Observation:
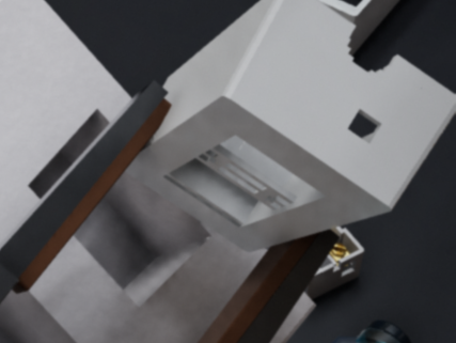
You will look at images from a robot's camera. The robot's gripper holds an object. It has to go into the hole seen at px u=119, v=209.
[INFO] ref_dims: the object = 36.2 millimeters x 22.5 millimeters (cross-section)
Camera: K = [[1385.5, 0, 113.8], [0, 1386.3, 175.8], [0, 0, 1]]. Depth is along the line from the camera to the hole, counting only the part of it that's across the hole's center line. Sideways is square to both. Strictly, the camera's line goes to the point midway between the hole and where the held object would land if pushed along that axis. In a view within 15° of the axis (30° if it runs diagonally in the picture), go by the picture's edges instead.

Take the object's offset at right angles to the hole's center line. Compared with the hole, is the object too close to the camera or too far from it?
Too far

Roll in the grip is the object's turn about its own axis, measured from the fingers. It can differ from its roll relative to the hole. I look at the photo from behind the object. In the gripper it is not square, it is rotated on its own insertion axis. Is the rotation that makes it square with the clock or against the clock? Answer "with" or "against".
with

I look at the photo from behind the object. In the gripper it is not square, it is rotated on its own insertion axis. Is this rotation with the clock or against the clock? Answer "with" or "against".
against

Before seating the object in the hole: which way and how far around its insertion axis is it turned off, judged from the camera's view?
counterclockwise 13°

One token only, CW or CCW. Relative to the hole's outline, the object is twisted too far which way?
CCW

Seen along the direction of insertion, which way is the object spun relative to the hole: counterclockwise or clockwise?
It's spun counterclockwise.

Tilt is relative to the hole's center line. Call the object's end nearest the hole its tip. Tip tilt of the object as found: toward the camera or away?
As found, the tip is tilted 13° away from the camera.

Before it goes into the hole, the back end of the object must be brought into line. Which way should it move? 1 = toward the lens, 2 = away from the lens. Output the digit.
2
